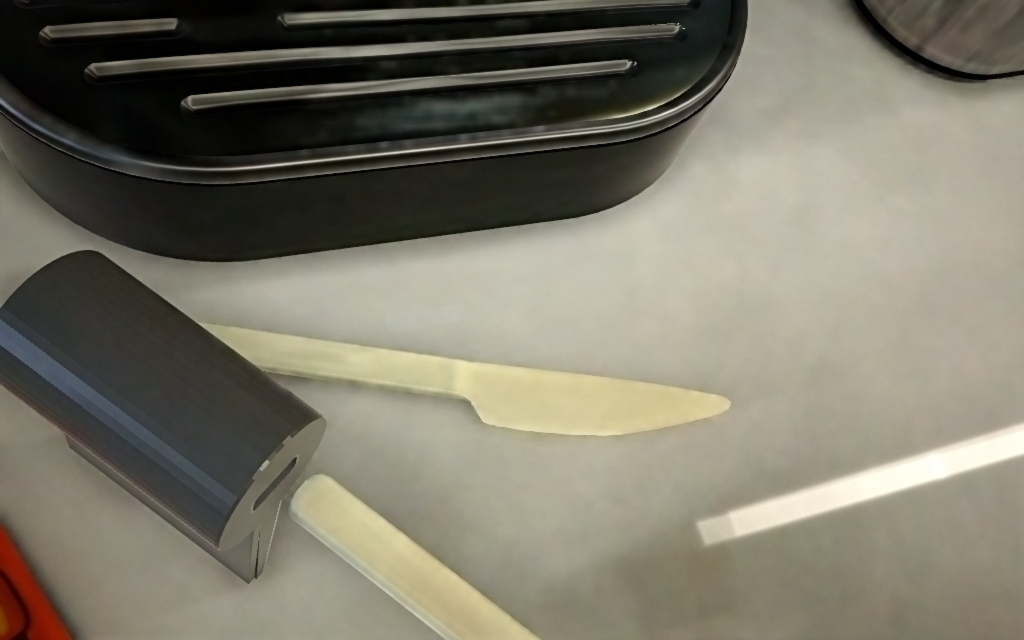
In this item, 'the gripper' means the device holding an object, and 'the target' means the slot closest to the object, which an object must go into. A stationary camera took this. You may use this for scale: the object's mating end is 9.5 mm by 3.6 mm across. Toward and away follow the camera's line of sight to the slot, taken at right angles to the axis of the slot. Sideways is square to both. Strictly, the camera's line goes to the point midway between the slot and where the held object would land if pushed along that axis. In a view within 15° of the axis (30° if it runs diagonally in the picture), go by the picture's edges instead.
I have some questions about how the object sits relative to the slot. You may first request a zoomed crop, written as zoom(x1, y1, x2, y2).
zoom(220, 390, 460, 630)
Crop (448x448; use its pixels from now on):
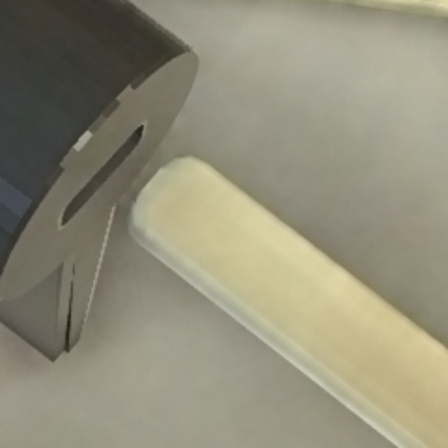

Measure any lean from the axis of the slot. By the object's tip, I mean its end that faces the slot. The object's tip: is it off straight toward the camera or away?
Toward, by 5.6°.

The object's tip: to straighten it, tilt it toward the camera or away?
Away, by 5.6°.

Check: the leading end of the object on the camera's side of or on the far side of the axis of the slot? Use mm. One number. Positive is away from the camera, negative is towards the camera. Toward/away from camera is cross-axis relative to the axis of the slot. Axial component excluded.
2.7

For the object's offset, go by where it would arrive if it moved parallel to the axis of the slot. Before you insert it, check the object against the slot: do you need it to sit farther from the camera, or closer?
Closer

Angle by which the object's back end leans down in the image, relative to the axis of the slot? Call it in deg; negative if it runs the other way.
1.2

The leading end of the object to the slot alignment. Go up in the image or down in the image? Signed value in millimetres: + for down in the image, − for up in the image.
1.8

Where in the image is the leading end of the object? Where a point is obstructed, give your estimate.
(148, 183)

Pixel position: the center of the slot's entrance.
(103, 174)

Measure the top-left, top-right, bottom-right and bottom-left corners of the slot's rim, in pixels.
(145, 119), (140, 142), (60, 230), (63, 208)

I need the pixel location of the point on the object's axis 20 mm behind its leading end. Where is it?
(320, 317)

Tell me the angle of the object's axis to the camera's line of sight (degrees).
85.2°

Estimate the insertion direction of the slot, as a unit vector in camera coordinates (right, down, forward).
[-0.82, -0.57, 0.10]

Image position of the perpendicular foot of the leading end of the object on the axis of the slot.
(132, 196)

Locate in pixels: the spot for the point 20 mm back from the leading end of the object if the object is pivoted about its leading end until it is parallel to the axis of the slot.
(323, 313)

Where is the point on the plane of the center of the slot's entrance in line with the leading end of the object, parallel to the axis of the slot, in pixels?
(120, 162)

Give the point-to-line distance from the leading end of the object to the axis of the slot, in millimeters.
3.2 mm
